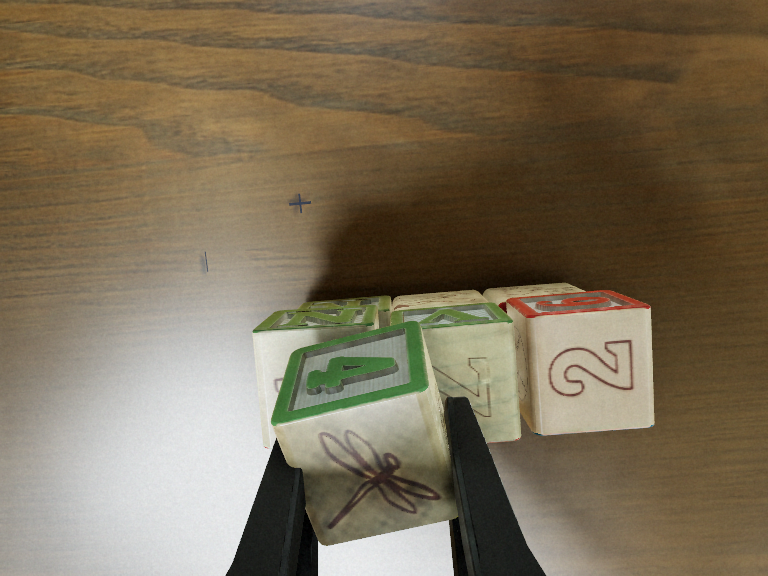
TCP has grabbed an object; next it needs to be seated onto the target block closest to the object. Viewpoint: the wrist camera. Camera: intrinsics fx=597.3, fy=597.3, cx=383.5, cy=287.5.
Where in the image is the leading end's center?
(372, 389)

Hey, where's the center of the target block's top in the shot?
(316, 388)

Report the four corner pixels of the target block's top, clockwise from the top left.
(251, 330), (371, 323), (380, 444), (263, 451)

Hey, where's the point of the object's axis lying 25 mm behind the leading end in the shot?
(370, 457)

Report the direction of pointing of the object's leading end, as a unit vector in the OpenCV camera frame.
[0.00, -0.37, 0.93]

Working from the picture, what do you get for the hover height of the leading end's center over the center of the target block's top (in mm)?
5.5 mm

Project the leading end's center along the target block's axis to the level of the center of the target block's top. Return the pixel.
(373, 382)

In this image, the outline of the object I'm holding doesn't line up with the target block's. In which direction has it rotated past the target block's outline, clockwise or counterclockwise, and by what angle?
Counterclockwise, 11°.

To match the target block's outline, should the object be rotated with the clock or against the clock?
with

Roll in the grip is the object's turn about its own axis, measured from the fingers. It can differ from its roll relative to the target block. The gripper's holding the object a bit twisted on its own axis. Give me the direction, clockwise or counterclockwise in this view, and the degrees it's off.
Counterclockwise, 12°

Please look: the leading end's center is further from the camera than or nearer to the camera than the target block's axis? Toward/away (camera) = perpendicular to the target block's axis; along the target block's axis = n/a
nearer

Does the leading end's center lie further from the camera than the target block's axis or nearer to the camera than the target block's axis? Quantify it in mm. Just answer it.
nearer, 5.2 mm

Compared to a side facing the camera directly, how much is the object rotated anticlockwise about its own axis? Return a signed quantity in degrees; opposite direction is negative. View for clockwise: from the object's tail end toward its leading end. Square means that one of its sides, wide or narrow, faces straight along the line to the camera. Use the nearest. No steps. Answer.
17

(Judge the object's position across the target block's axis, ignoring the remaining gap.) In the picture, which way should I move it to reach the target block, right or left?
left

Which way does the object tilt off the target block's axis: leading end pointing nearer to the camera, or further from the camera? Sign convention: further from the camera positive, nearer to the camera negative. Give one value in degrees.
-13

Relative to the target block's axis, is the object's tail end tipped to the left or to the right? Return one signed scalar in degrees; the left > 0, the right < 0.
-5

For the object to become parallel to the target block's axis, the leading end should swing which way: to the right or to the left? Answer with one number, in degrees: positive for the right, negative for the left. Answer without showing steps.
5

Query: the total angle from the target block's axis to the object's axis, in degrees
14 deg
